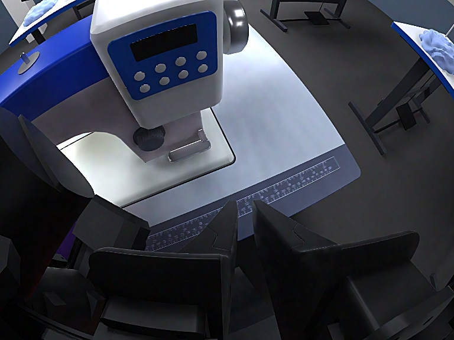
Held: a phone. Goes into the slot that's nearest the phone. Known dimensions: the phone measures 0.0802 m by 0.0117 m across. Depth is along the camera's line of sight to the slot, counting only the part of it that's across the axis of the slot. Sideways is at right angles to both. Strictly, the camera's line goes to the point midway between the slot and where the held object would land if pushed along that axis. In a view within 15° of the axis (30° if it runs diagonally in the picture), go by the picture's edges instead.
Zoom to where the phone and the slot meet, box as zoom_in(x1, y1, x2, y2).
zoom_in(0, 190, 130, 320)
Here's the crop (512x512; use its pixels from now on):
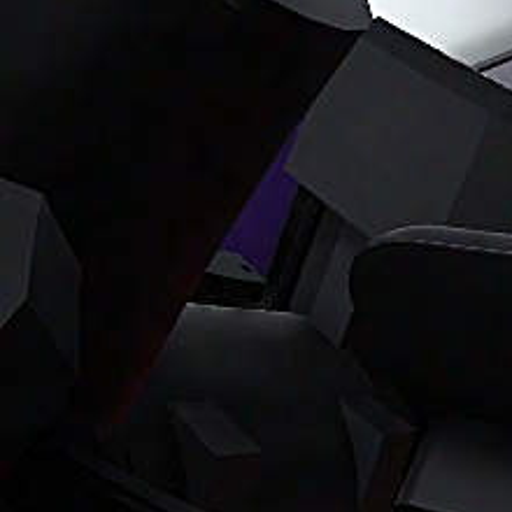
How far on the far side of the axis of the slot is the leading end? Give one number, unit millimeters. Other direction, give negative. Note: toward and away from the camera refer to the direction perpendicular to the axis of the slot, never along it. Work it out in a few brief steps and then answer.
Leading end at [289, 270], slot at [284, 272]
Gap along the axis ≈ 6.6 mm
Pushed straight in, it lands at [276, 259]
Its miss has a component of 13.8 px towards the camera
Scale that way ≈ 1.68 px/mm
Offset = 13.8 / 1.68 = 8.2 mm
Answer: -8.2
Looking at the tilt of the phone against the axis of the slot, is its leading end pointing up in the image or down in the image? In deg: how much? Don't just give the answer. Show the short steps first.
Leading end at [289, 270]
10 mm back along its center line: [310, 286]
If it were straight, that would be at [309, 286]
The difference has a component of 0.9 px up in the image
At about 2.88 px/mm, that's 0.9 / 2.88 = 0.3 mm
Its tail end leans asin(0.3 / 10) = 2° that way, so its leading end points down in the image
Answer: 2° down
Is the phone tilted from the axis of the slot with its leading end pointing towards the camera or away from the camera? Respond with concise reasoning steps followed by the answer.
Leading end at [289, 270]
10 mm back along its center line: [310, 286]
If it were straight, that would be at [309, 286]
The difference has a component of 1.0 px away from the camera
At about 1.64 px/mm, that's 1.0 / 1.64 = 0.6 mm
Its tail end leans asin(0.6 / 10) = 3° that way, so its leading end points towards the camera
Answer: Towards
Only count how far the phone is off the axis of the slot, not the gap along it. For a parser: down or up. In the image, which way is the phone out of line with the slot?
up
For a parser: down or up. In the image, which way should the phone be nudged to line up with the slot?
down
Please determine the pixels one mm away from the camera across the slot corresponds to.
1.6
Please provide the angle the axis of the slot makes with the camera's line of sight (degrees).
57
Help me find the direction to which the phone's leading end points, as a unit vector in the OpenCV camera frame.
[-0.93, -0.37, 0.05]
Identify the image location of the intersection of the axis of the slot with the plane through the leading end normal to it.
[297, 282]
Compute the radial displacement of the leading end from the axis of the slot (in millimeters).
8.3
